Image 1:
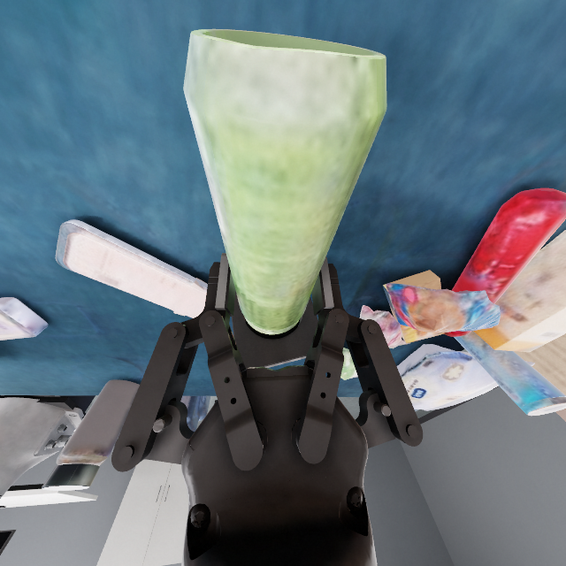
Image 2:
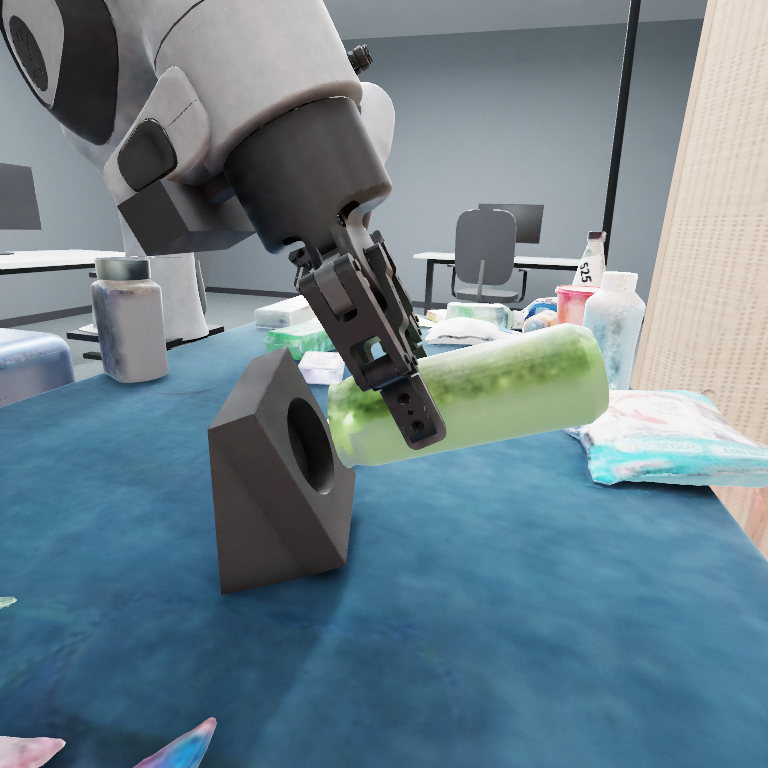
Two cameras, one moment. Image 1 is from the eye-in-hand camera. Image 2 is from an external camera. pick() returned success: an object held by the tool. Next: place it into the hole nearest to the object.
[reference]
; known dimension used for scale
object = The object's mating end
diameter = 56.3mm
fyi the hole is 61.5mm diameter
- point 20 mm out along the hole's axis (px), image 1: (273, 301)
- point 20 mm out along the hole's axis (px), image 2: (342, 435)
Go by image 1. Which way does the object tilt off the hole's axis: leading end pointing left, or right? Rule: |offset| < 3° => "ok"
ok
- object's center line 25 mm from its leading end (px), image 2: (380, 416)
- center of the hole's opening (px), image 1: (273, 308)
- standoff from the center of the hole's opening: 21.7 mm
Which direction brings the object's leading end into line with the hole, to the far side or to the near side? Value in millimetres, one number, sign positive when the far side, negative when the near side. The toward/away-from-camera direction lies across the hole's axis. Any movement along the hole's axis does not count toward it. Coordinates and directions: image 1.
6.1
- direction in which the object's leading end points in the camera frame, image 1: [-0.08, 0.57, 0.82]
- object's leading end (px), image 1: (272, 306)
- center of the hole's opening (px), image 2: (312, 445)
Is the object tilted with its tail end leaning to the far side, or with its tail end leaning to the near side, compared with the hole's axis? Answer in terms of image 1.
far side
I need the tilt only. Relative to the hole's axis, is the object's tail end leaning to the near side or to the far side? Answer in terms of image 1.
far side
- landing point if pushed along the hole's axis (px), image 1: (272, 314)
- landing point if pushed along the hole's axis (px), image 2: (308, 435)
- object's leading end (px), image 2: (341, 424)
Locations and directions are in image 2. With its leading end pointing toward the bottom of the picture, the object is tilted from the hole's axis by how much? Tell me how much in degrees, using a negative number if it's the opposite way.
-6
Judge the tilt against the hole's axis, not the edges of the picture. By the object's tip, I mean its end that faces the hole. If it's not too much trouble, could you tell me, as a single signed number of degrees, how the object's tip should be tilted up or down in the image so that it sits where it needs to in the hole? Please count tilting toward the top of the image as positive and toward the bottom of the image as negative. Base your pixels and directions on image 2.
-6°
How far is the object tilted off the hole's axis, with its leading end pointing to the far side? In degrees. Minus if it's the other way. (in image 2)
-1
